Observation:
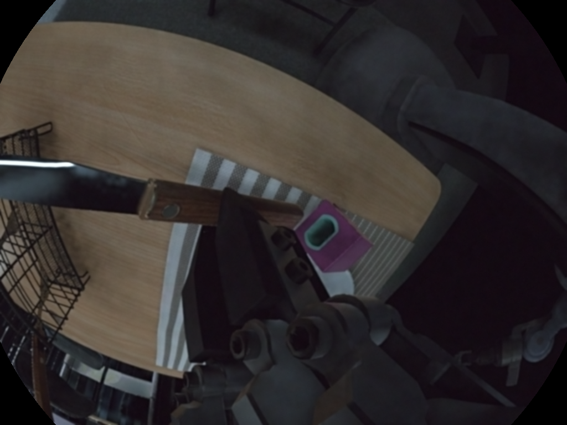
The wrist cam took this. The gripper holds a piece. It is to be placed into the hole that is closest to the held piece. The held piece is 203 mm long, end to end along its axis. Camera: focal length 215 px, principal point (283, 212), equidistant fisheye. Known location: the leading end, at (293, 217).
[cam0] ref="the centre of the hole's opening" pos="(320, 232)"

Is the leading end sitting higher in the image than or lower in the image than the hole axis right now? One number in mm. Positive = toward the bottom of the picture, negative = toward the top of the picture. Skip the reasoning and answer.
-1.5

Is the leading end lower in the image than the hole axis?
No

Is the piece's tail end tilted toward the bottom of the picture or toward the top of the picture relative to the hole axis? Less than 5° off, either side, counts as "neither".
Down

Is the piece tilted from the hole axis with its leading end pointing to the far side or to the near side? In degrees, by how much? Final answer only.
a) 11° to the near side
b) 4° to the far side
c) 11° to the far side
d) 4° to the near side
b

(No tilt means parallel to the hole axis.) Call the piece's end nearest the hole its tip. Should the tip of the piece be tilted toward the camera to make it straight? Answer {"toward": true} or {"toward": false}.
{"toward": true}

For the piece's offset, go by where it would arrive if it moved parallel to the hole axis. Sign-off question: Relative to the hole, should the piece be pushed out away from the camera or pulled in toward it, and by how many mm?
In toward the camera, 18.8 mm

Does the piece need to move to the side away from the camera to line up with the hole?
No

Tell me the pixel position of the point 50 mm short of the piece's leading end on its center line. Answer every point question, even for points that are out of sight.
(242, 210)

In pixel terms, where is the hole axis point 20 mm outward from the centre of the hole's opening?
(308, 226)

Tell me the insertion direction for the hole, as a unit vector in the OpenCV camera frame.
[0.52, 0.24, 0.82]

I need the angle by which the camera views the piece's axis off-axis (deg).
29°

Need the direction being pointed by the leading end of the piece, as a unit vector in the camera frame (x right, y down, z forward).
[0.52, 0.08, 0.85]

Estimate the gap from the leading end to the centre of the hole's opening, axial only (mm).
8.9 mm

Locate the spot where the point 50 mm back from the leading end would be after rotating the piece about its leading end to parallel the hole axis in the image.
(242, 194)

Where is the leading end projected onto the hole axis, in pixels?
(315, 229)

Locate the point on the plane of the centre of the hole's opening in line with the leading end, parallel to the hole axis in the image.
(299, 220)
